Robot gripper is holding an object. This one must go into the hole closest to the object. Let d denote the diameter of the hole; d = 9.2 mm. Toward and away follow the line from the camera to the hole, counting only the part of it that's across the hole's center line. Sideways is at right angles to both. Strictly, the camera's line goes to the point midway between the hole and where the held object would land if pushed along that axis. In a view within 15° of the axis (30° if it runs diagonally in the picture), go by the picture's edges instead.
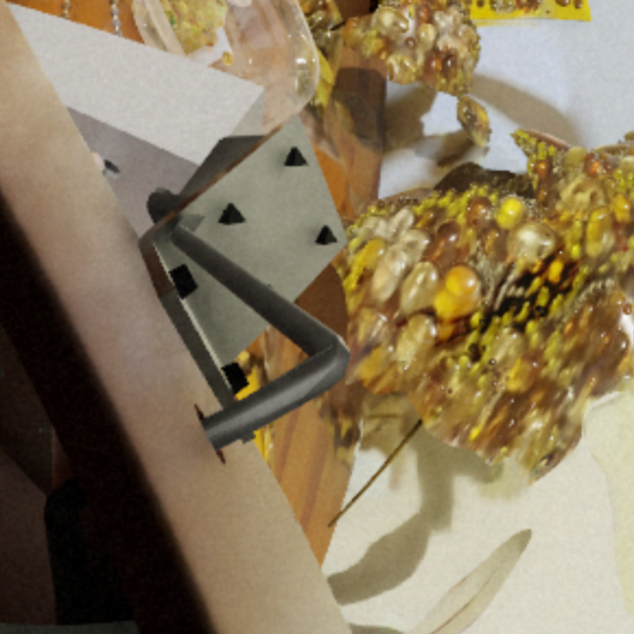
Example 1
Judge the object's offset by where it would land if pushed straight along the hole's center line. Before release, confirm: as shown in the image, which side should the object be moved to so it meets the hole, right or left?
Right
